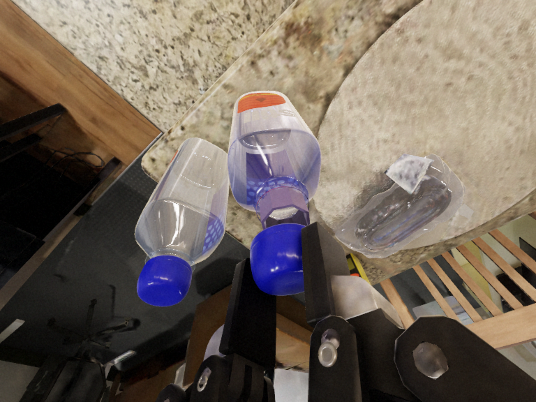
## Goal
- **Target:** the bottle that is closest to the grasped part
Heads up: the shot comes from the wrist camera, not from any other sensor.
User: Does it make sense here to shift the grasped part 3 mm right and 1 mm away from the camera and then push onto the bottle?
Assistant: Not yet. Tilt the grasped part's back end 11 degrees towards the camera, pivoting on its leading end. Then make that move, and slide it straight on.
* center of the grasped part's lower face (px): (283, 242)
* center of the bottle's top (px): (286, 224)
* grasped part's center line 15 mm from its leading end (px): (288, 271)
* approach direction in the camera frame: [-0.09, -0.59, 0.80]
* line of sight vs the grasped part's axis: 58 degrees
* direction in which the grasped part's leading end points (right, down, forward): [-0.12, -0.73, 0.68]
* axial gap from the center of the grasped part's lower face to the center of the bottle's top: 12 mm
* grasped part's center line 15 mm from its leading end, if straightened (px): (288, 268)
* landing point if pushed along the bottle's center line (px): (279, 224)
